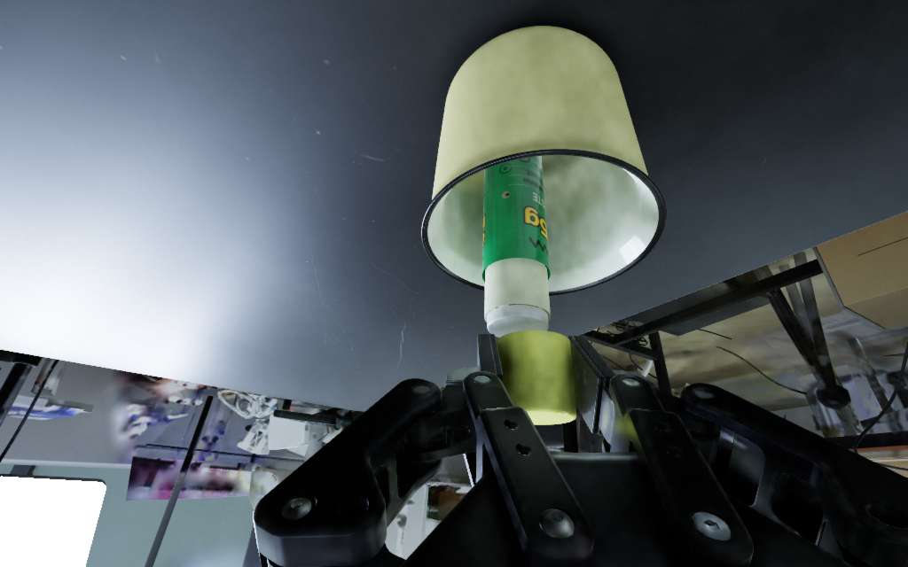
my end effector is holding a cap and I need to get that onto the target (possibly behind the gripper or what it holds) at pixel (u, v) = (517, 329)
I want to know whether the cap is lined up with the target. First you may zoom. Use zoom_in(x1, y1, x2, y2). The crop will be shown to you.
zoom_in(470, 290, 620, 440)
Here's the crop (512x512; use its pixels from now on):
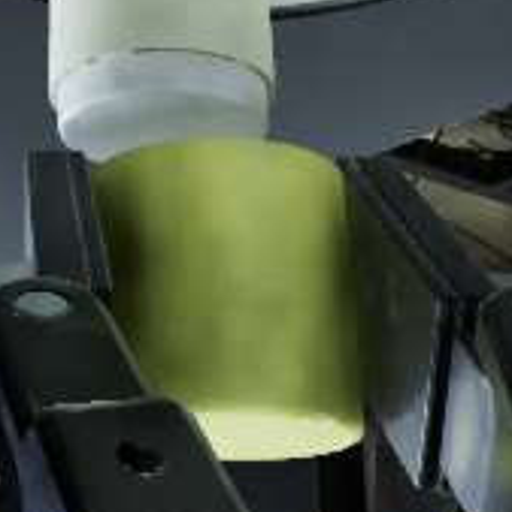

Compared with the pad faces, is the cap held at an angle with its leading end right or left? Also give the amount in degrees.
2 deg right

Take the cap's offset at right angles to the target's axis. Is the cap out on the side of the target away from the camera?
Yes

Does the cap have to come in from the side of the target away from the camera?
Yes

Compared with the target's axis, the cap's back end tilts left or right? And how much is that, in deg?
0 deg

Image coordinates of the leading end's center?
[212, 183]

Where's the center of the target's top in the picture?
[162, 135]

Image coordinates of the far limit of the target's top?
[164, 173]

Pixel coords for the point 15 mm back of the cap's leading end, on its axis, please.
[218, 306]

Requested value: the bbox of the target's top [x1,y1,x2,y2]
[59, 92, 268, 173]

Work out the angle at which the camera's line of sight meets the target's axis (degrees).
67

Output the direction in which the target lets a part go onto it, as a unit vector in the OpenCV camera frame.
[0.06, -0.87, 0.49]

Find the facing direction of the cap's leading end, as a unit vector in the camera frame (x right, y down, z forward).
[0.05, -0.88, 0.47]

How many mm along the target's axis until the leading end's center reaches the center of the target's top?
4 mm

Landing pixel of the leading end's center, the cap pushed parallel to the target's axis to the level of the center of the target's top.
[211, 151]

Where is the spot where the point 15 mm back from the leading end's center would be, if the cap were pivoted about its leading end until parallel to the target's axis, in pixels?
[217, 305]
